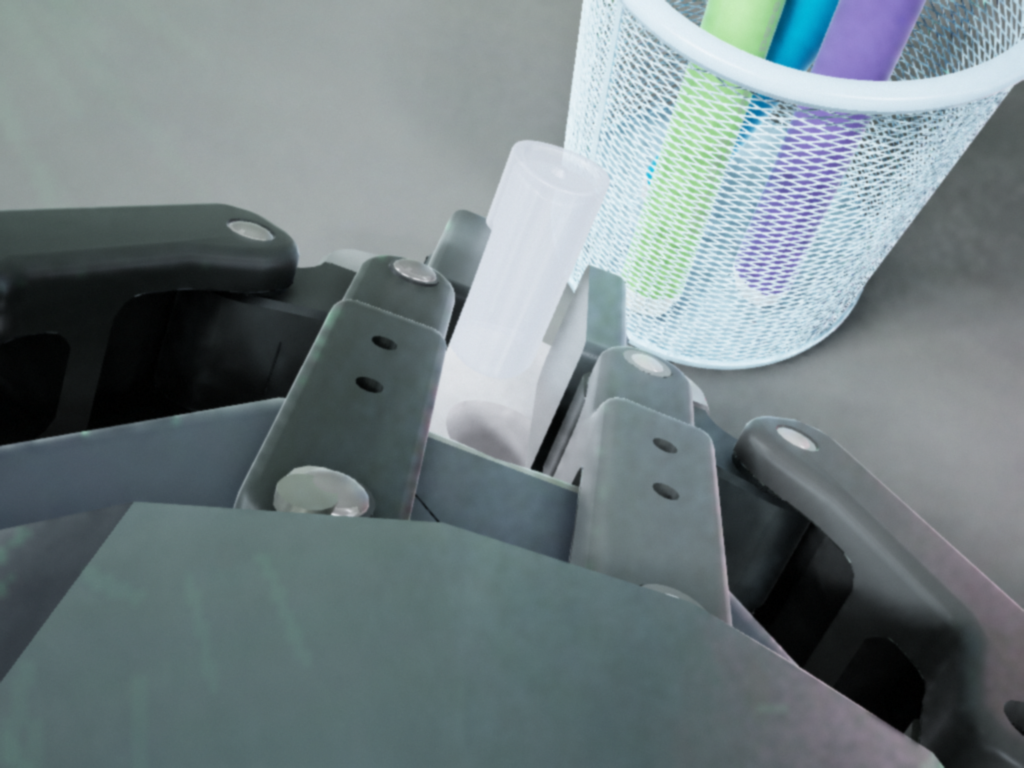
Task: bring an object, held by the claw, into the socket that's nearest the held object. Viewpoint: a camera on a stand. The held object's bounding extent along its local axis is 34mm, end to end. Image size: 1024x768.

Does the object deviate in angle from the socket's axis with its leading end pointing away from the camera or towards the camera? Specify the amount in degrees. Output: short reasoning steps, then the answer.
Leading end at [489, 349]
30 mm back along its center line: [552, 191]
If it were straight, that would be at [551, 205]
The difference has a component of 15.5 px away from the camera
At about 3.63 px/mm, that's 15.5 / 3.63 = 4.3 mm
Its rear end leans asin(4.3 / 30) = 8° that way, so its leading end points towards the camera
So: 8 degrees towards
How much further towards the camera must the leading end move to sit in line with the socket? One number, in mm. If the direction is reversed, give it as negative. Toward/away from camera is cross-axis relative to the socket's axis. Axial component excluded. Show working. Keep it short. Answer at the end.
Leading end at [489, 349], socket at [494, 436]
Gap along the axis ≈ 16.2 mm
Pushed straight in, it lands at [461, 414]
Its miss has a component of 7.6 px away from the camera
Scale that way ≈ 4.02 px/mm
Offset = 7.6 / 4.02 = 1.9 mm
So: 1.9
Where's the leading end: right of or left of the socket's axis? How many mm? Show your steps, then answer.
Leading end at [489, 349], socket at [494, 436]
Gap along the axis ≈ 16.2 mm
Pushed straight in, it lands at [461, 414]
Its miss has a component of 38.9 px left
Scale that way ≈ 5.74 px/mm
Offset = 38.9 / 5.74 = 6.8 mm
So: 6.8 mm left
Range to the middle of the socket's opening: 18.6 cm
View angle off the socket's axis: 45 degrees
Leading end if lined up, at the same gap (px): [524, 372]
